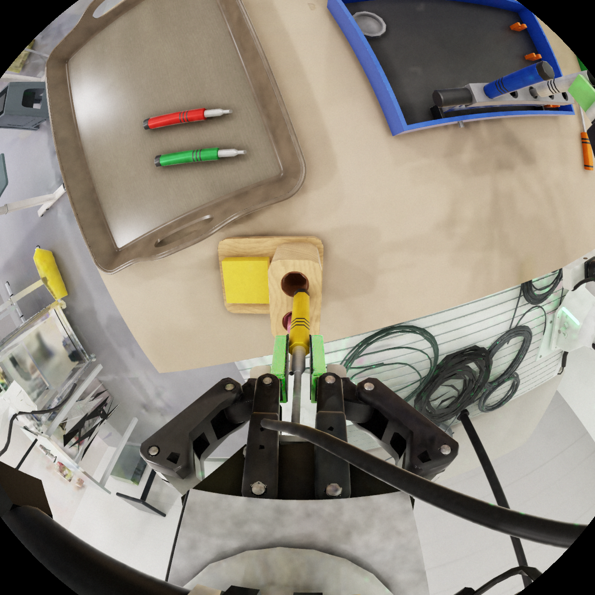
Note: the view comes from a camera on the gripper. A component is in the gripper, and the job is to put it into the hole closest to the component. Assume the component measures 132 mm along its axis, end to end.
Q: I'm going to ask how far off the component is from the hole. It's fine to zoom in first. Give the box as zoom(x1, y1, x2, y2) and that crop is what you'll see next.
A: zoom(240, 230, 340, 330)
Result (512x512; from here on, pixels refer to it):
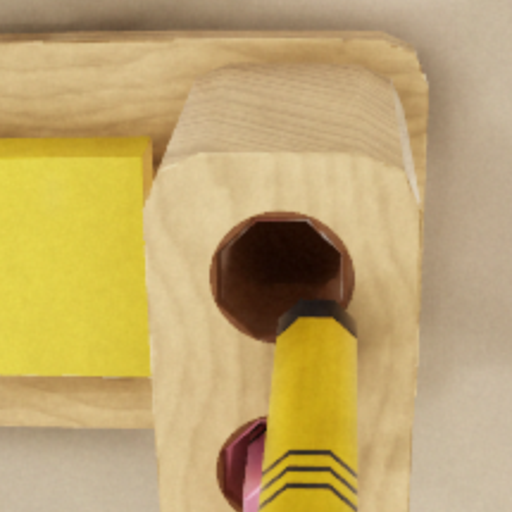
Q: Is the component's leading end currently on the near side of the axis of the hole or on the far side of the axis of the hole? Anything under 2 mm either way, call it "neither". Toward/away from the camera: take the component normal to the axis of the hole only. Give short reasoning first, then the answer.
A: Leading end at (317, 331), hole at (282, 279)
Gap along the axis ≈ 2.1 mm
Pushed straight in, it lands at (317, 325)
Its miss has a component of 44.3 px to the far side
Scale that way ≈ 5.41 px/mm
Offset = 44.3 / 5.41 = 8.2 mm
=> far side
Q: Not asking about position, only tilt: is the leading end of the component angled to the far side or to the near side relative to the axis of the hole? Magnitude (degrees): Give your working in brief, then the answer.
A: If it were straight, the component would be seen about 25° from end-on
It's seen about 27° from end-on
Its back end leans 27 - 25 = 2° to the far side, so its leading end points to the near side
=> 2° to the near side
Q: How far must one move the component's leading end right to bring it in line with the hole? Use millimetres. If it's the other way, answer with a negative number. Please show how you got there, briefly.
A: Leading end at (317, 331), hole at (282, 279)
Gap along the axis ≈ 2.1 mm
Pushed straight in, it lands at (317, 325)
Its miss has a component of 38.5 px right
Scale that way ≈ 5.93 px/mm
Offset = 38.5 / 5.93 = 6.5 mm
=> -6.5
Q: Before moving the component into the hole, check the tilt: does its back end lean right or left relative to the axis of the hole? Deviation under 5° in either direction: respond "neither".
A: neither
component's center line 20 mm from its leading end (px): (314, 390)
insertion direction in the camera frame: [0.03, -0.44, 0.90]
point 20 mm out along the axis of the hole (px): (276, 330)
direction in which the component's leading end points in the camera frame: [0.04, -0.47, 0.88]
